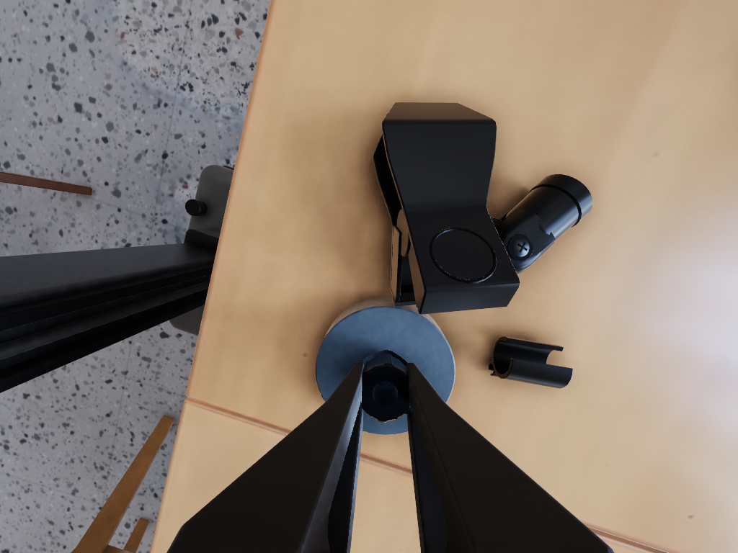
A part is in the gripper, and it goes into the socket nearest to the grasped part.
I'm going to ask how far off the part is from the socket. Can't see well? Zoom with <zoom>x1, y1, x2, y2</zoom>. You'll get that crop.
<zoom>330, 310, 450, 430</zoom>
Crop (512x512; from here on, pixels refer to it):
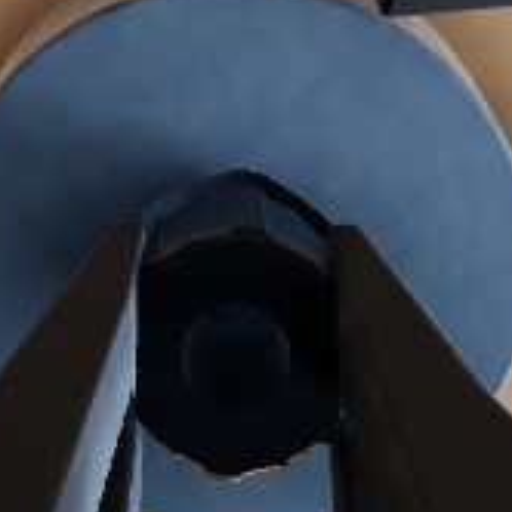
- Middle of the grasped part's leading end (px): (235, 290)
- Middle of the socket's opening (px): (233, 272)
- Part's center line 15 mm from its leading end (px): (236, 353)
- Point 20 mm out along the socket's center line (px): (236, 392)
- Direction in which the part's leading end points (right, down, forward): [0.06, 0.01, 1.00]
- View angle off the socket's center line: 30 deg
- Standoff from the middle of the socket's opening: 6.7 mm

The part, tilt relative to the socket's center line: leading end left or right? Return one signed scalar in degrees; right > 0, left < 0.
0

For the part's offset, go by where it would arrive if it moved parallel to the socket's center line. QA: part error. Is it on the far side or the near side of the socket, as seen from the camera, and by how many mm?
Near side, 1.9 mm

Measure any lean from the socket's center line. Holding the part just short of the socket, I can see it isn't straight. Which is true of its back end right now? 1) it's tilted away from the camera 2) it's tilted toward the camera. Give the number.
2

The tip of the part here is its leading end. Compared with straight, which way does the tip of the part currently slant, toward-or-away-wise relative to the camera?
Away from the camera
